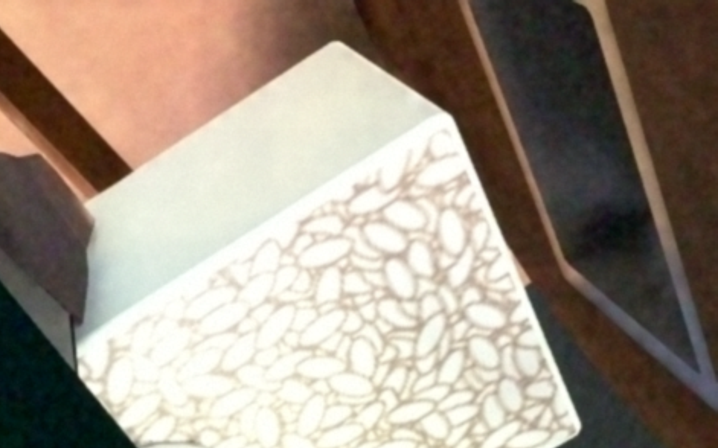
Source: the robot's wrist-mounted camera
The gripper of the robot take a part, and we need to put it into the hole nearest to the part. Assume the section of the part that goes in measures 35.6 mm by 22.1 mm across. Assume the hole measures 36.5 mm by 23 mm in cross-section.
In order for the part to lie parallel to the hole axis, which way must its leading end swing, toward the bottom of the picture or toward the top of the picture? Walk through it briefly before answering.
Leading end at [463, 234]
30 mm back along its center line: [177, 411]
If it were straight, that would be at [172, 402]
The difference has a component of 10.0 px toward the bottom of the picture
At about 10.78 px/mm, that's 10.0 / 10.78 = 0.9 mm
Its rear end leans asin(0.9 / 30) = 2° that way, so its leading end points toward the top of the picture
Final answer: Down
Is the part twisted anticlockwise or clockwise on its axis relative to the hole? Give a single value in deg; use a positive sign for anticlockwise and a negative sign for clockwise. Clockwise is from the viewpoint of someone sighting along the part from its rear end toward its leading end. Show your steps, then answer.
Across its leading end, its midline runs from [388, 67] to [523, 369]
Matched to the hole, that would run from [386, 66] to [524, 370]
So it's rolled about 1° clockwise
Final answer: -1
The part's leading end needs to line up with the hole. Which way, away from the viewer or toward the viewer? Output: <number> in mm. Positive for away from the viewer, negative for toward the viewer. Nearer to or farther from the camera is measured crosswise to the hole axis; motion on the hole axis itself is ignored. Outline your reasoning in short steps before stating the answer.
Leading end at [463, 234], hole at [574, 162]
Gap along the axis ≈ 10.9 mm
Pushed straight in, it lands at [576, 168]
Its miss has a component of 1.6 px away from the viewer
Scale that way ≈ 3.66 px/mm
Offset = 1.6 / 3.66 = 0.4 mm
Final answer: -0.4
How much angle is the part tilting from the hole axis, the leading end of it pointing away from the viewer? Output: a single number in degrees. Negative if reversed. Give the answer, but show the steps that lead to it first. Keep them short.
If it were straight, the part would be seen about 80° from end-on
It's seen about 78° from end-on
Its rear end leans 80 - 78 = 2° toward the viewer, so its leading end points away from the viewer
Final answer: 2
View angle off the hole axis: 73°
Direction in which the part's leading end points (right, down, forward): [0.84, -0.53, -0.13]
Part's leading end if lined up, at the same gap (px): [460, 228]
